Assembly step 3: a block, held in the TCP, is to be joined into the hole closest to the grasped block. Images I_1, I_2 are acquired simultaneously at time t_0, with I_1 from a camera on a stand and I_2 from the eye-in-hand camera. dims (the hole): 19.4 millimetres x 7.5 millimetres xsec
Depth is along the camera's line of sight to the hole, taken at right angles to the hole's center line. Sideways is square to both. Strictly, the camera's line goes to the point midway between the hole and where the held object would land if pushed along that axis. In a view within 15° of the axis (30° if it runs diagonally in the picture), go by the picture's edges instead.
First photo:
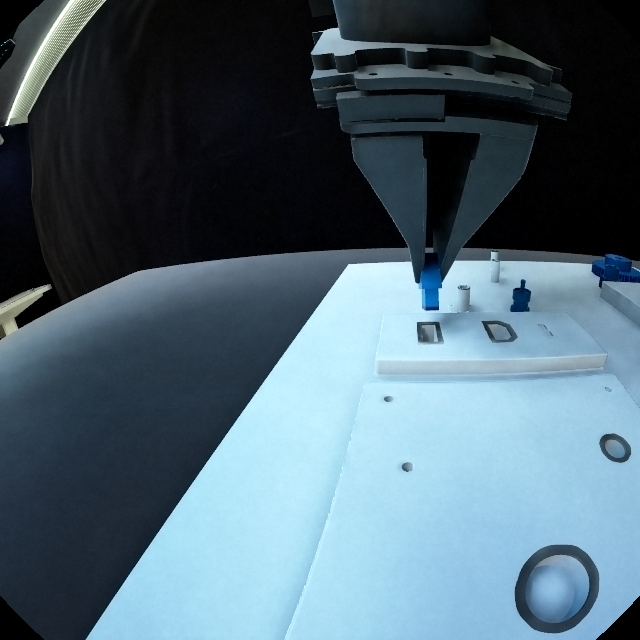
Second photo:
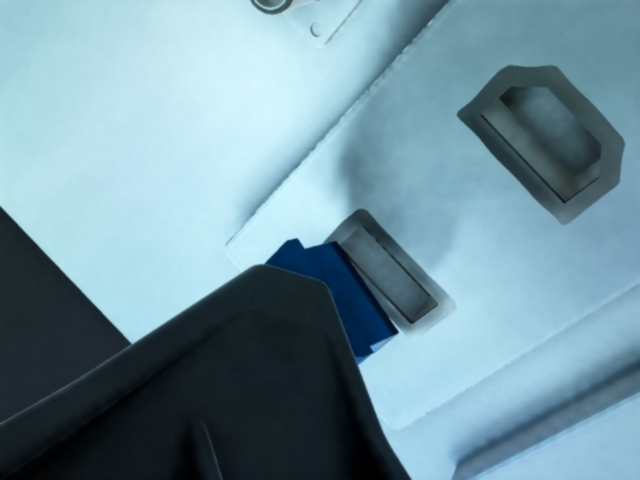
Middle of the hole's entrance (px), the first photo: (429, 332)
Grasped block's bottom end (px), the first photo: (430, 309)
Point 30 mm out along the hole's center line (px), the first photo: (429, 272)
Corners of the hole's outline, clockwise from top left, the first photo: (421, 323), (435, 323), (438, 341), (422, 341)
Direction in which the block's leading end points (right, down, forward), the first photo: [0.05, 0.99, 0.09]
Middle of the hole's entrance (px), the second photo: (387, 275)
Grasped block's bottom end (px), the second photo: (355, 296)
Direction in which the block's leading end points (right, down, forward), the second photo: [0.63, -0.15, 0.76]
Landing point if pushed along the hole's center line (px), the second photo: (380, 266)
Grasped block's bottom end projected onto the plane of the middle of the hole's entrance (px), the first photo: (429, 330)
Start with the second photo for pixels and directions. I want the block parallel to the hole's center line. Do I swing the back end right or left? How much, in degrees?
Right, 19°
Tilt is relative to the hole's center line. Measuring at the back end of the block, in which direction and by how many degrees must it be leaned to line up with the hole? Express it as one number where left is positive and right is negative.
-19°
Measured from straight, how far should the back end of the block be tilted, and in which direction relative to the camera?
3°, away from the camera
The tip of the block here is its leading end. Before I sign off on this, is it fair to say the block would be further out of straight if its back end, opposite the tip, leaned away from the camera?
No
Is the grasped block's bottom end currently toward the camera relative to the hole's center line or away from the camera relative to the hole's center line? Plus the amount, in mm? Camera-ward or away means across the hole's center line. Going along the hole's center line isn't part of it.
Toward, 0.5 mm
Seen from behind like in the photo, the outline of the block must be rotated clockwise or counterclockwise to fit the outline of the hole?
clockwise
